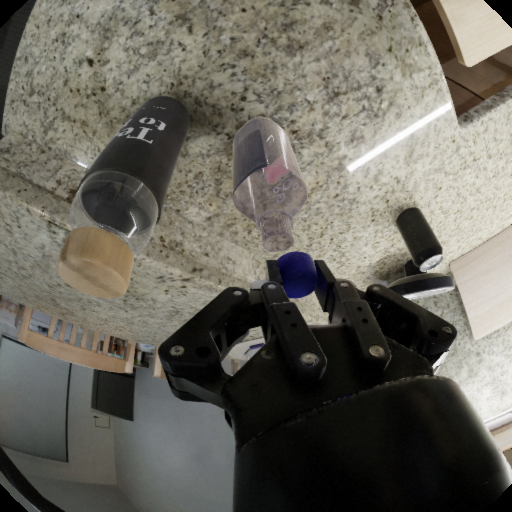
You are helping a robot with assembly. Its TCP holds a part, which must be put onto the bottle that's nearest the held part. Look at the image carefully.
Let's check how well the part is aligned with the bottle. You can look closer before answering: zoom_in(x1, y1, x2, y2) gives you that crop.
zoom_in(230, 200, 350, 320)
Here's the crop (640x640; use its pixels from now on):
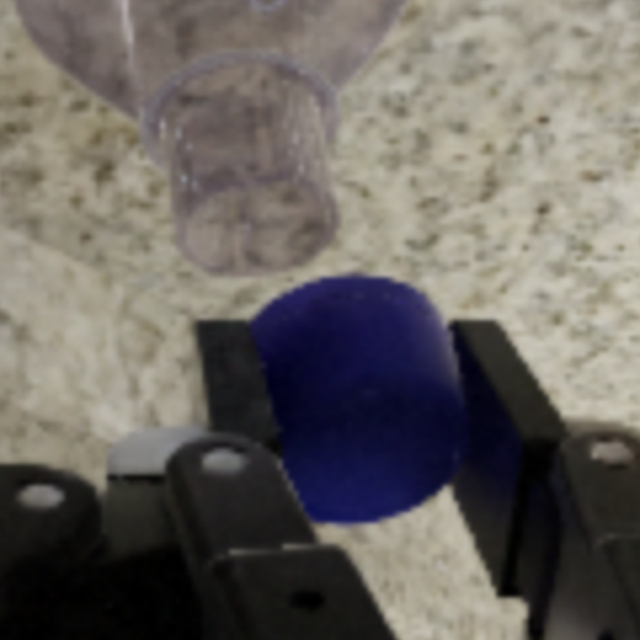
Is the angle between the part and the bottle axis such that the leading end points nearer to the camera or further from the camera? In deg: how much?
14° further
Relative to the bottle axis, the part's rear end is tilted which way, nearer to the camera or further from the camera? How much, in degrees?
14° nearer
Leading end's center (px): (342, 355)
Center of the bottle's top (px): (257, 228)
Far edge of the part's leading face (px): (352, 427)
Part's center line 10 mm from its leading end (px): (352, 409)
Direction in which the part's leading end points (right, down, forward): [-0.01, -0.67, 0.75]
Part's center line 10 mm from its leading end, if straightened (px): (353, 419)
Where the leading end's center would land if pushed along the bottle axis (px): (314, 210)
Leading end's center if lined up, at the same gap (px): (279, 373)
